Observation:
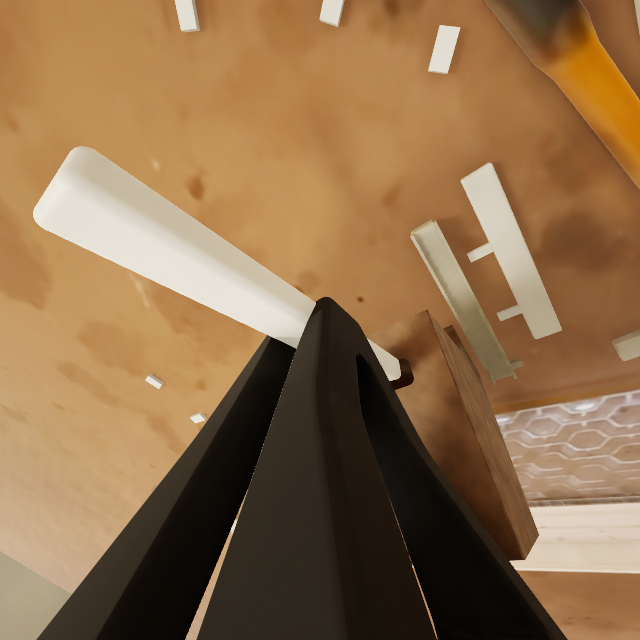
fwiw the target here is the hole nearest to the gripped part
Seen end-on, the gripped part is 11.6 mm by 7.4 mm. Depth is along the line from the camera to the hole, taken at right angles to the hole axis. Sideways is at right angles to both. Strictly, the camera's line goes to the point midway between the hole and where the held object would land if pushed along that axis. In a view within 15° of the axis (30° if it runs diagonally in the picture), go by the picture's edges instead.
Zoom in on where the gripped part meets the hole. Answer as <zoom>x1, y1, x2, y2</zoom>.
<zoom>340, 320, 440, 420</zoom>
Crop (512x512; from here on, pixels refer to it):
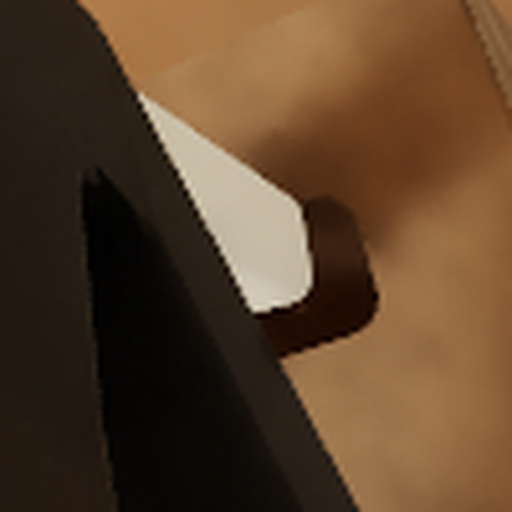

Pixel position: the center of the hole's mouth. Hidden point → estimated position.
[268, 287]

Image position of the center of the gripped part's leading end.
[233, 268]

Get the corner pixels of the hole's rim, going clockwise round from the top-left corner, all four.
[162, 256], [345, 186], [388, 323], [193, 388]

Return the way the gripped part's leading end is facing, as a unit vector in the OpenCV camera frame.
[0.59, 0.38, 0.71]

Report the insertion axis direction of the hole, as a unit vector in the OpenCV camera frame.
[0.59, 0.39, 0.71]

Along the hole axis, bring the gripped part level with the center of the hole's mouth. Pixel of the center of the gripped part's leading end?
[242, 274]

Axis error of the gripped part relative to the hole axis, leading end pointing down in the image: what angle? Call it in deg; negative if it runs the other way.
-1

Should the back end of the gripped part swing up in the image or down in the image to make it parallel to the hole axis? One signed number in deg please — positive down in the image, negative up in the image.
-1

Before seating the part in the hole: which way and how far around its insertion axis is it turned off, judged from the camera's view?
clockwise 6°

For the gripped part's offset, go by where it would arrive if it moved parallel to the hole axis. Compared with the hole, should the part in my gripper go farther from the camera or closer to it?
It should go closer to the camera.

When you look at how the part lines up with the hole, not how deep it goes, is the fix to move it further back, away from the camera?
No
